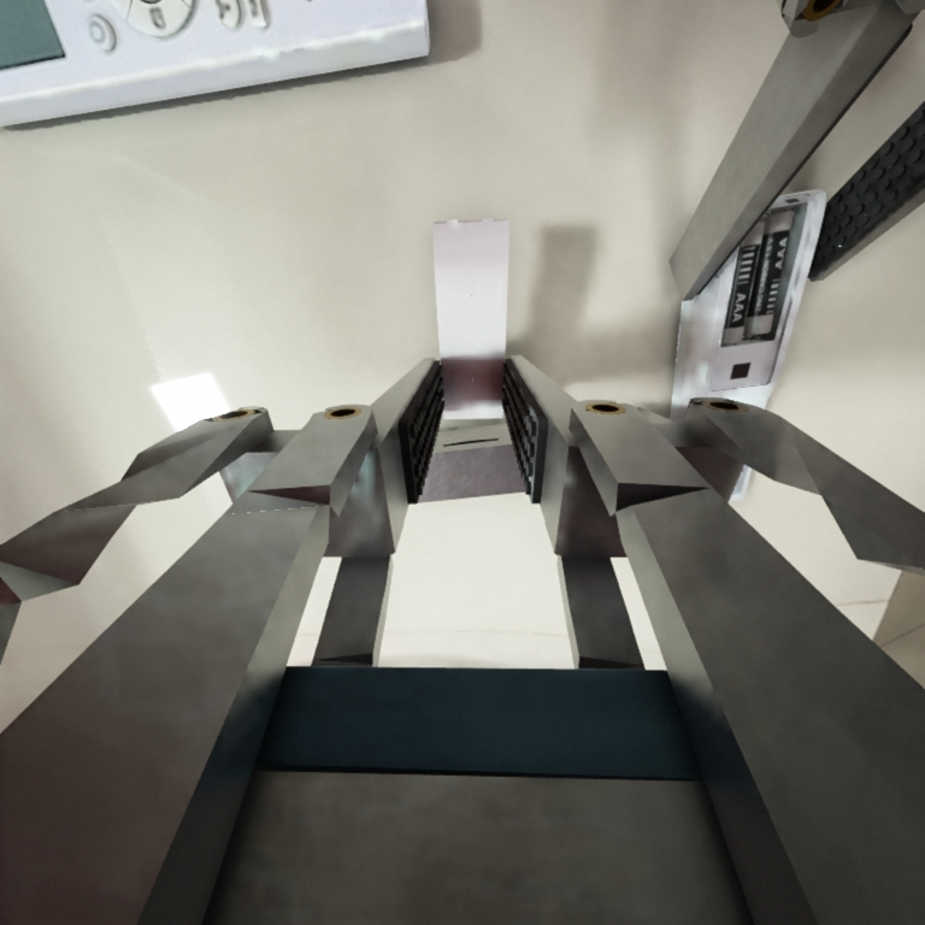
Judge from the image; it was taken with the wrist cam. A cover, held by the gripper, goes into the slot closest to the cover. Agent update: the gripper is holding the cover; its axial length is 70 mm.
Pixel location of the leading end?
(473, 417)

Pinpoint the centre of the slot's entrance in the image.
(470, 442)

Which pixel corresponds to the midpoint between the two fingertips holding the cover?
(472, 385)

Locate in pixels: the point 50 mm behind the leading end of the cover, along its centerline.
(471, 287)

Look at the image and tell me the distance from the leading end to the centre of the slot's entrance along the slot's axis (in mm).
12.7 mm

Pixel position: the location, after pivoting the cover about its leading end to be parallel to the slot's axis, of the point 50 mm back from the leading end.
(456, 289)

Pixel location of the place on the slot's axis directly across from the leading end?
(466, 415)

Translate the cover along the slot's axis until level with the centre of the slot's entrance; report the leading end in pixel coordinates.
(476, 445)

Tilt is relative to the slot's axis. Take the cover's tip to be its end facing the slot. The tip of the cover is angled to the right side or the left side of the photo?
It is angled to the left side.

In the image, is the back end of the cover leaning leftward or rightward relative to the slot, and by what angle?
Rightward, 6°

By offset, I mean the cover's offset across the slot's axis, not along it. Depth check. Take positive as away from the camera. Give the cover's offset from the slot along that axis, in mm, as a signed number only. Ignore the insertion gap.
-6.4

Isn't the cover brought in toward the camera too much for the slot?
Yes

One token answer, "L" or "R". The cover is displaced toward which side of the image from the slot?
R

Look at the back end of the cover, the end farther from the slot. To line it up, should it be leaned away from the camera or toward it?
Away

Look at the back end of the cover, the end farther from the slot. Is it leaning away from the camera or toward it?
Toward it
